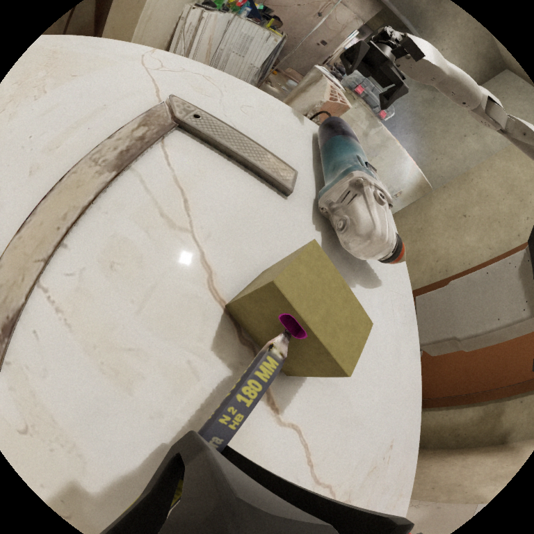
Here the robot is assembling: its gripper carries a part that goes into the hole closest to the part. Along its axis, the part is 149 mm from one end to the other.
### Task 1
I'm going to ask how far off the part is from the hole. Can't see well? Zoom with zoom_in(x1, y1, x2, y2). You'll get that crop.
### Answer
zoom_in(210, 290, 350, 430)
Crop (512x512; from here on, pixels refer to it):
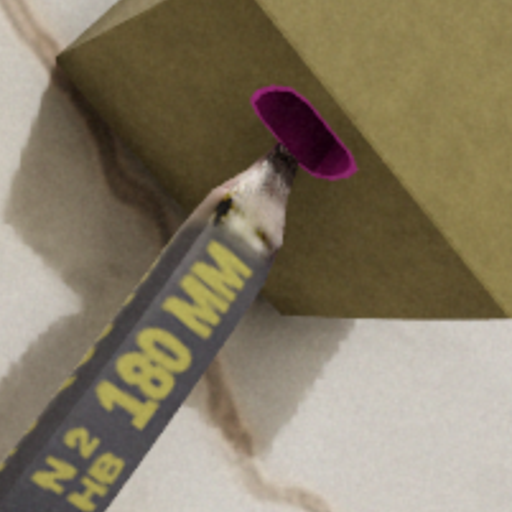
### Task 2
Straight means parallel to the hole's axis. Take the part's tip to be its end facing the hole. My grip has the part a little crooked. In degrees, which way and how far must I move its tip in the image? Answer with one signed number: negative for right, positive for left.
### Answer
-4.0°
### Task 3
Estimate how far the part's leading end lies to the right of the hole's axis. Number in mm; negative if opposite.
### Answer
-0.1
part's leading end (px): [288, 152]
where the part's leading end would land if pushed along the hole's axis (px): [293, 145]
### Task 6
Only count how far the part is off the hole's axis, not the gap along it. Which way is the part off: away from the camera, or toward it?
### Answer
away
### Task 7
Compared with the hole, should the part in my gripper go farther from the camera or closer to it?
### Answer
It should go closer to the camera.
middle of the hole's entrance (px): [303, 134]
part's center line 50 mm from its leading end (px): [81, 447]
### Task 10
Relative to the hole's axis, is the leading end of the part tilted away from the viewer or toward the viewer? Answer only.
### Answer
toward
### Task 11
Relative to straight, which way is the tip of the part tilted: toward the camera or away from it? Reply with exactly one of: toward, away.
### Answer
toward
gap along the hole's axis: 1.5 mm
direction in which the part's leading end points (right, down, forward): [0.53, -0.57, 0.63]
